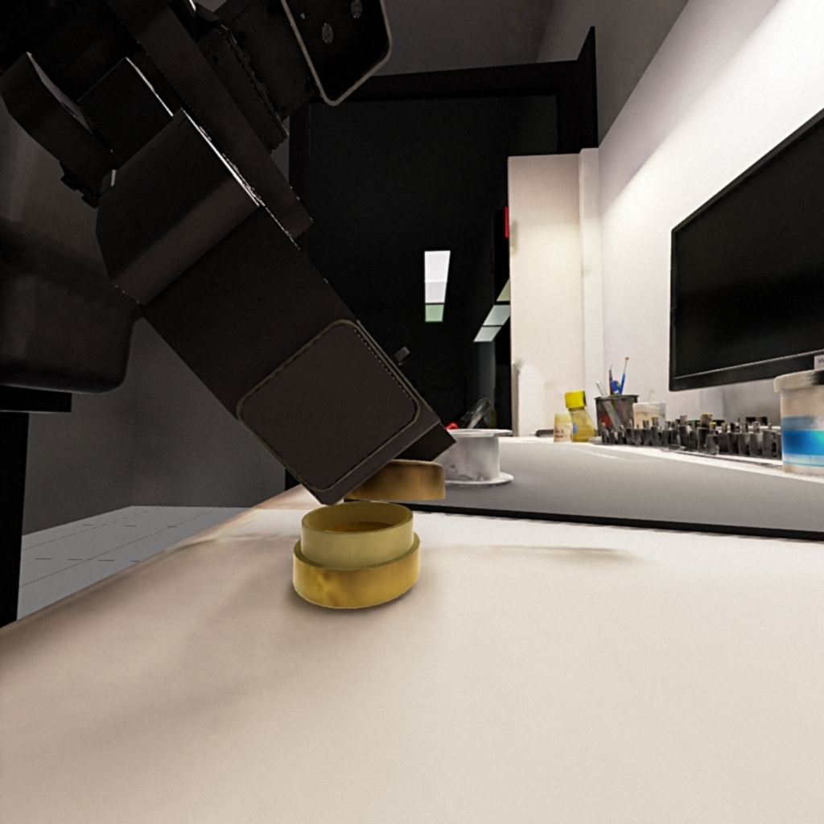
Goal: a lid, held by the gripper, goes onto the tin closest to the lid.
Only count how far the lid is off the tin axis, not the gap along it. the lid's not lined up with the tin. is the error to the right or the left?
to the right
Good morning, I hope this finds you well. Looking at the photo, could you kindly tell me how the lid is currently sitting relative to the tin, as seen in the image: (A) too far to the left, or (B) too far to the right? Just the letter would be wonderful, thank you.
B
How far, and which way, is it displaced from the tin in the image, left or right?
6 mm right
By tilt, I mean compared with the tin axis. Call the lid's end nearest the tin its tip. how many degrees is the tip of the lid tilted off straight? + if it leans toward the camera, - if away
+11°
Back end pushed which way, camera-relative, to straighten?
Toward the camera.
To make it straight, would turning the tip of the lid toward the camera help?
No
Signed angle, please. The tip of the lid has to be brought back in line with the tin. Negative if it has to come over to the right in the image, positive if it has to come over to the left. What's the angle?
-3°
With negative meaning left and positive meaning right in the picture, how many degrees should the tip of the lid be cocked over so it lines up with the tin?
3°
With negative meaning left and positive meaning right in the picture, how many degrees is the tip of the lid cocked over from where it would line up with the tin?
-3°
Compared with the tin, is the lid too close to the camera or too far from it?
Too close
